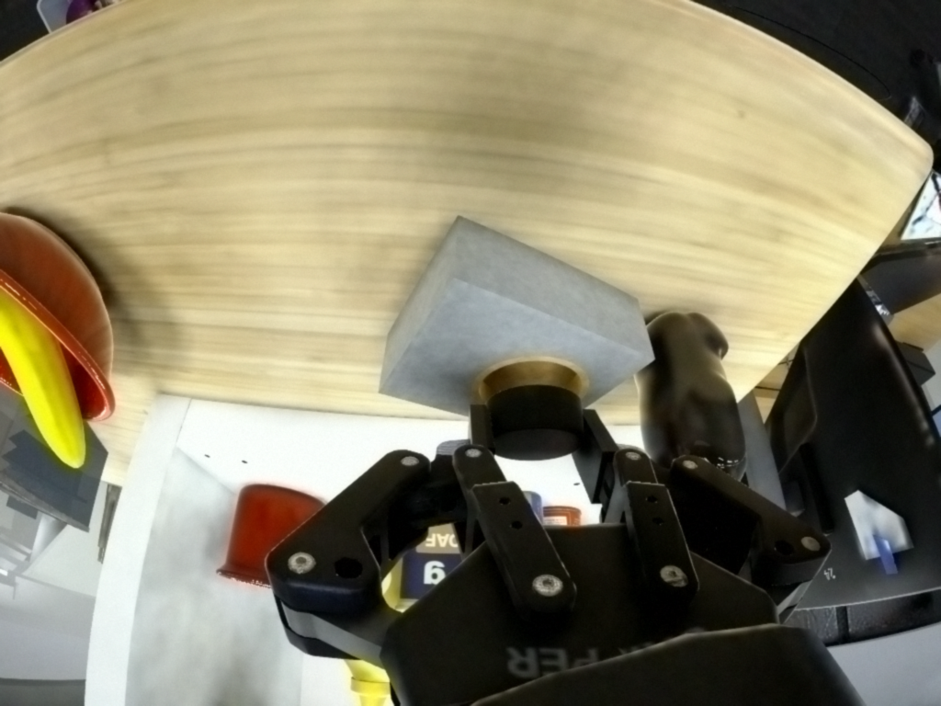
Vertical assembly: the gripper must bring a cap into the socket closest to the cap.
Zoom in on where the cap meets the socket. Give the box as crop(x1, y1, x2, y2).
crop(420, 290, 630, 500)
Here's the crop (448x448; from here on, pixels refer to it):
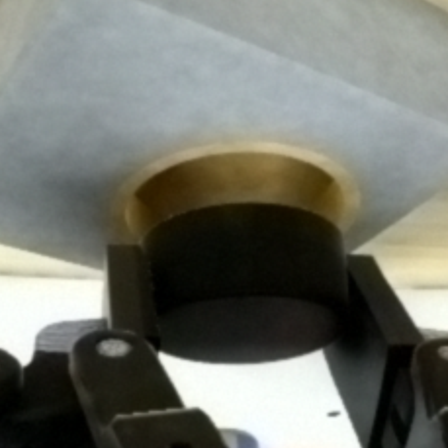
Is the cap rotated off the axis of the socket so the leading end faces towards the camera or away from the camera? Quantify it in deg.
Towards, 3 degrees
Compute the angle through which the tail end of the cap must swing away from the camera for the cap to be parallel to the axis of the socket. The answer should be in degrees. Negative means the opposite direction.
-3
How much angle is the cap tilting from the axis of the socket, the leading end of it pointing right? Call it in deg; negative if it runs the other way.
1
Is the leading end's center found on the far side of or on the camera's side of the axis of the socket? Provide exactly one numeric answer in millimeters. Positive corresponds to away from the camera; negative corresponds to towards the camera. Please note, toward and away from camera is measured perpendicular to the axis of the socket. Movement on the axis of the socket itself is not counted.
-6
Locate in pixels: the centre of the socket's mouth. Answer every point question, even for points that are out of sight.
(235, 214)
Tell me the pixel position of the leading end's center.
(241, 250)
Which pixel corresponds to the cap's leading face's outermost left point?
(137, 255)
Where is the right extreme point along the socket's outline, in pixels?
(344, 206)
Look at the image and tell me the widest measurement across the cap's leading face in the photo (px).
207 px
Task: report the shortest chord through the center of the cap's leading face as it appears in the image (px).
89 px
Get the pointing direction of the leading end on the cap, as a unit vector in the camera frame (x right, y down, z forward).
[0.03, -0.84, 0.54]
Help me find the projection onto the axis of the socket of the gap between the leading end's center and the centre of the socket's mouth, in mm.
12 mm
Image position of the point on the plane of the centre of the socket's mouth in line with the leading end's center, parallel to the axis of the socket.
(237, 198)
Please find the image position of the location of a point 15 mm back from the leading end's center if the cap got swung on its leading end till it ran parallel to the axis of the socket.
(245, 323)
